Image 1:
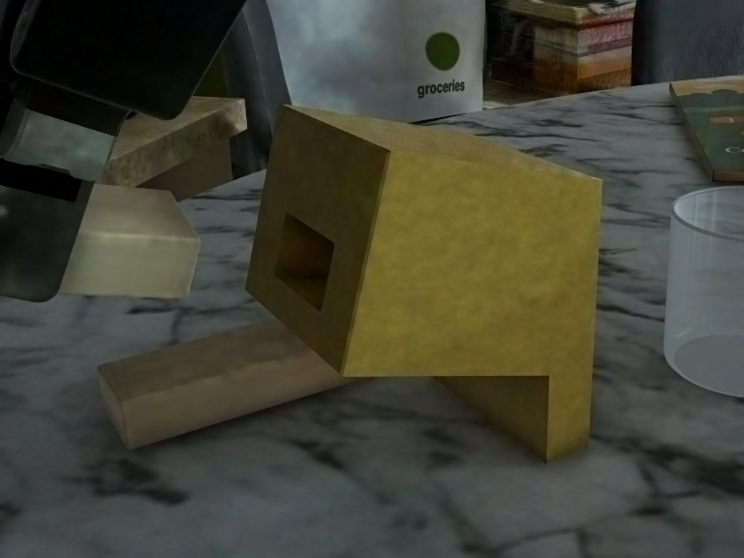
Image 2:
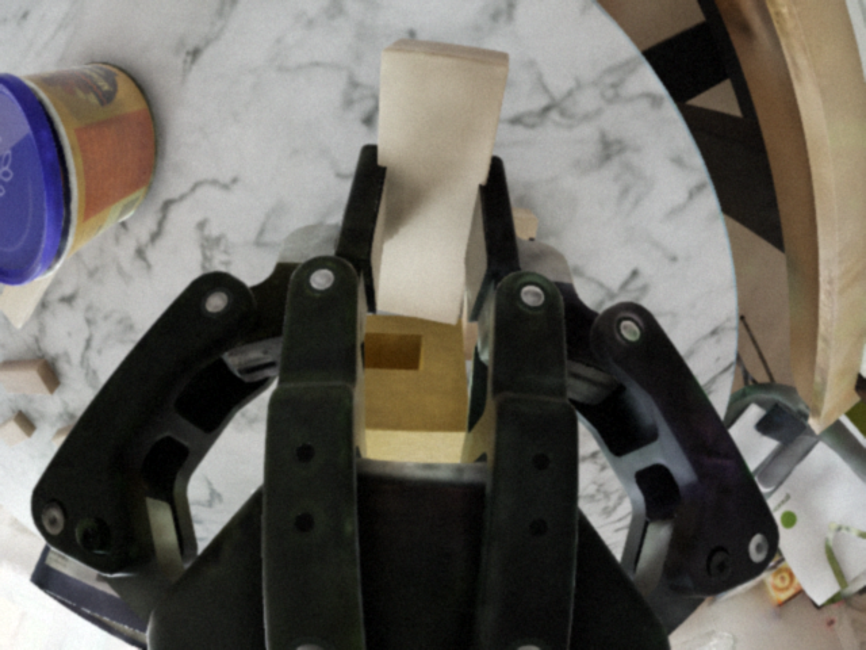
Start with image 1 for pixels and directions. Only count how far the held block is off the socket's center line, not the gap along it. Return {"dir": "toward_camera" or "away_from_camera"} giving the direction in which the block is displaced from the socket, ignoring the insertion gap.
{"dir": "away_from_camera"}
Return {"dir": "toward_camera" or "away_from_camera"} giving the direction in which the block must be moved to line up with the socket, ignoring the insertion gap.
{"dir": "toward_camera"}
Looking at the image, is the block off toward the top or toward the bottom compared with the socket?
It's off toward the top of the image.
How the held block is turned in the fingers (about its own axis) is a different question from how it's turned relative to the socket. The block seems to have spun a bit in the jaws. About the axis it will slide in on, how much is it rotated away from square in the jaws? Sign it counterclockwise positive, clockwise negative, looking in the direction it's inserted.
-10°
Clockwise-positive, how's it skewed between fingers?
+10°
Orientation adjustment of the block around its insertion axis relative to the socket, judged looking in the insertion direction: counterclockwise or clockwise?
counterclockwise
